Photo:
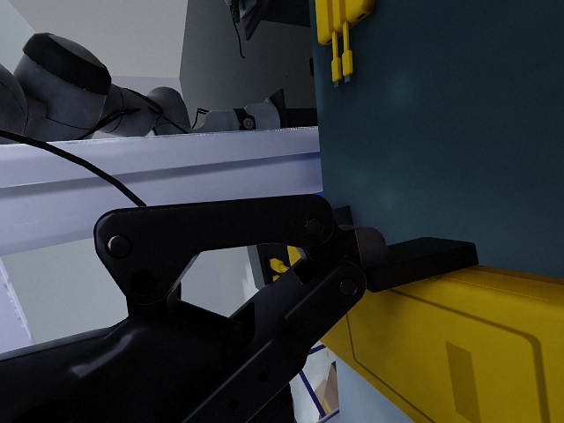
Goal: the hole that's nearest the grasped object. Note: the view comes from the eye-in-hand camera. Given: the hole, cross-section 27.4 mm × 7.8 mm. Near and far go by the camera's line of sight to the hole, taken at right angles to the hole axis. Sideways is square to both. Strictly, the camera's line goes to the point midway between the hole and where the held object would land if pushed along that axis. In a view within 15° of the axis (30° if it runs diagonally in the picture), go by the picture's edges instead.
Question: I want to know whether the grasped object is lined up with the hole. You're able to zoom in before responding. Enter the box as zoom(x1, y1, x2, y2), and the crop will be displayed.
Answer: zoom(230, 230, 330, 330)
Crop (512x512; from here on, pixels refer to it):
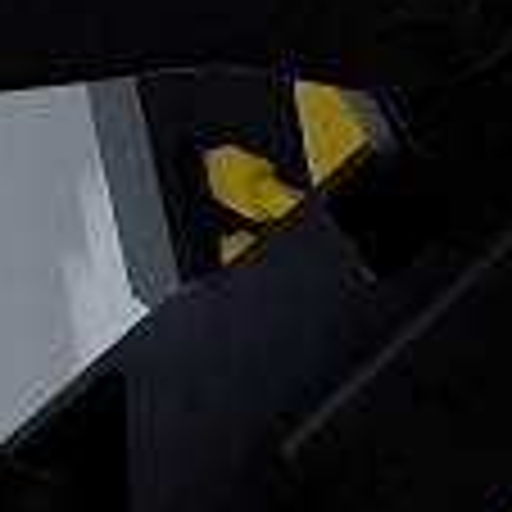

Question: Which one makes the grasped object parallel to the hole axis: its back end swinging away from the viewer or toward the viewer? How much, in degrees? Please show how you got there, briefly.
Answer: Leading end at (215,208)
10 mm back along its center line: (236,219)
If it were straight, that would be at (236,218)
The difference has a component of 1.0 px away from the viewer
At about 5.1 px/mm, that's 1.0 / 5.1 = 0.2 mm
Its back end leans asin(0.2 / 10) = 1° that way, so its leading end points toward the viewer
So: Toward, 1°

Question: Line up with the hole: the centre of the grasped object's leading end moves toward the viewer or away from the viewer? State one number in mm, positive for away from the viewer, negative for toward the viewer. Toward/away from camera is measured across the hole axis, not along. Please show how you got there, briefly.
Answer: Leading end at (215,208), hole at (204,205)
Gap along the axis ≈ 12.2 mm
Pushed straight in, it lands at (192,197)
Its miss has a component of 14.2 px toward the viewer
Scale that way ≈ 4.71 px/mm
Offset = 14.2 / 4.71 = 3.0 mm
So: +3.0
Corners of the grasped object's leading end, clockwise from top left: (198,150), (210,147), (232,265), (220,269)
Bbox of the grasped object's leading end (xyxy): [198, 147, 232, 269]
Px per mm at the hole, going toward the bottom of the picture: 5.3
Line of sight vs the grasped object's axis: 25°
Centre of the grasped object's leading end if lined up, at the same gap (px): (228,216)
